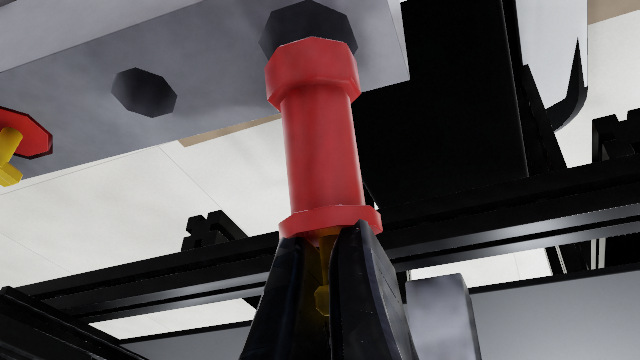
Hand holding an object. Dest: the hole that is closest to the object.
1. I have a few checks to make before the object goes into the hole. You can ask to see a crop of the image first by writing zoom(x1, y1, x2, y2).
zoom(140, 0, 490, 350)
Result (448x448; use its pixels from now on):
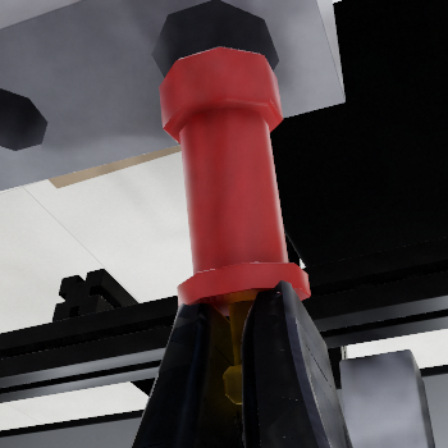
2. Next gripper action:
Tilt the object's rear end 10° left and 20° to the near side, pivoting on its leading end. Then guide it straight in.
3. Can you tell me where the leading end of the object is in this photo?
(217, 77)
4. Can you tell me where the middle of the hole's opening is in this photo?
(215, 57)
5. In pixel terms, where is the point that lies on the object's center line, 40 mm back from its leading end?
(245, 303)
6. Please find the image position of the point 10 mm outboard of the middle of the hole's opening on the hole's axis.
(212, 93)
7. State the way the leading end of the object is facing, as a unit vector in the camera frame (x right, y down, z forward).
[-0.11, -0.95, 0.30]
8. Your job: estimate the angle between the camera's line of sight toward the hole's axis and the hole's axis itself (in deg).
36°
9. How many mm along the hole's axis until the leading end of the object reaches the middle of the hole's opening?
6.5 mm
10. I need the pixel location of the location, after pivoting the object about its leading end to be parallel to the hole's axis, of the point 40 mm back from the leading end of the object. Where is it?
(204, 266)
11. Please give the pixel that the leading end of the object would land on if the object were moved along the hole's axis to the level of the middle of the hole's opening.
(219, 55)
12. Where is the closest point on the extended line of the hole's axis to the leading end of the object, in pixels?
(213, 80)
